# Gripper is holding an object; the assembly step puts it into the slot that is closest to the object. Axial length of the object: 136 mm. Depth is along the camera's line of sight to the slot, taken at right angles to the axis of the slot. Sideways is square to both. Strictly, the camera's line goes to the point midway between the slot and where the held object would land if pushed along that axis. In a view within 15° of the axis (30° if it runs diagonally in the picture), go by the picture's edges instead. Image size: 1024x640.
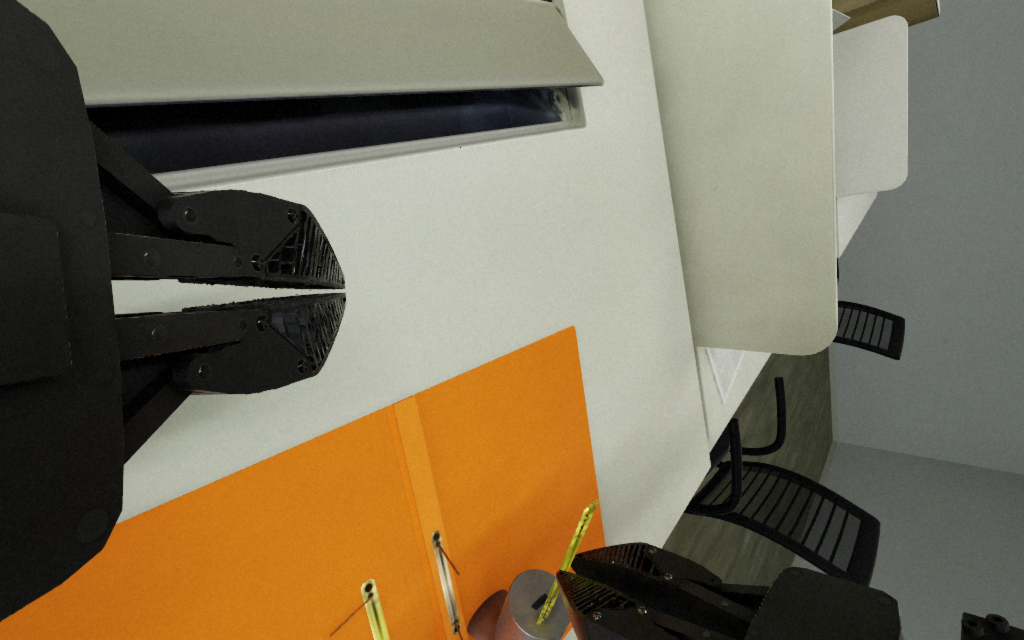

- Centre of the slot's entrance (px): (540, 601)
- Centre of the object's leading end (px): (542, 619)
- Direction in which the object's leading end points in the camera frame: [-0.19, 0.85, 0.48]
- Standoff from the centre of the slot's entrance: 0.6 mm
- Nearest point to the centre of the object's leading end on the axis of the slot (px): (540, 601)
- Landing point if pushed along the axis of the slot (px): (542, 620)

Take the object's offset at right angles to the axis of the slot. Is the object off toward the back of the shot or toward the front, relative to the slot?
Toward the front

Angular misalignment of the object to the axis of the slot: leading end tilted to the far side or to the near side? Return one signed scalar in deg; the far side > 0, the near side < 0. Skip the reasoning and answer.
-1.0

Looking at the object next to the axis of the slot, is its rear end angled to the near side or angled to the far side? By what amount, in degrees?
1.0° to the far side
